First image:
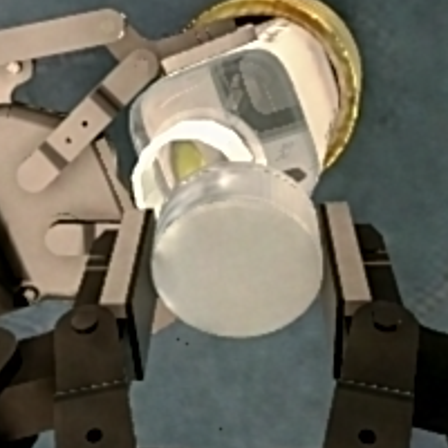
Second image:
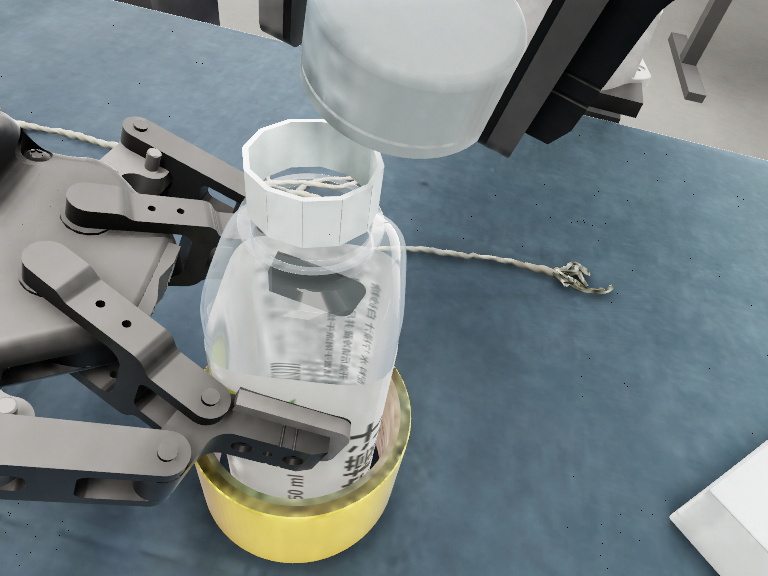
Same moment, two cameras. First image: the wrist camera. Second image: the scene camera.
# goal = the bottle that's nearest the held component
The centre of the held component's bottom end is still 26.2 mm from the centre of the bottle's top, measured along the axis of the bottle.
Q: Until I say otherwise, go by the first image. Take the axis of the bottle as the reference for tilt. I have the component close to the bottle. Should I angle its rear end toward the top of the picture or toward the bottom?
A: Top
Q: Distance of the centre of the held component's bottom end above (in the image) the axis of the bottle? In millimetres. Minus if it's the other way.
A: -0.3
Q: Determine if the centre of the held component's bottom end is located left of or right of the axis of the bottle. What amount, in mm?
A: 19.5 mm right
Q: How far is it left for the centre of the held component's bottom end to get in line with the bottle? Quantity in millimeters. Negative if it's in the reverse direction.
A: 19.5
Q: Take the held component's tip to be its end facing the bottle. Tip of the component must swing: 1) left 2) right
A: 2
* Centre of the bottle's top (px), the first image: [189, 189]
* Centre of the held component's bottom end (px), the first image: [237, 230]
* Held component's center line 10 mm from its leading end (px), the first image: [236, 253]
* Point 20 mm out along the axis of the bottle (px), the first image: [170, 213]
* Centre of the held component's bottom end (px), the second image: [399, 81]
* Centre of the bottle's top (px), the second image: [313, 156]
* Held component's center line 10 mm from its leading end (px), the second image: [412, 40]
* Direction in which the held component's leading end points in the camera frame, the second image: [-0.21, 0.47, 0.86]
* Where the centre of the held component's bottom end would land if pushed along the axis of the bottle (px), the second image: [384, 184]
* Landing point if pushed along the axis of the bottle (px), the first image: [254, 196]
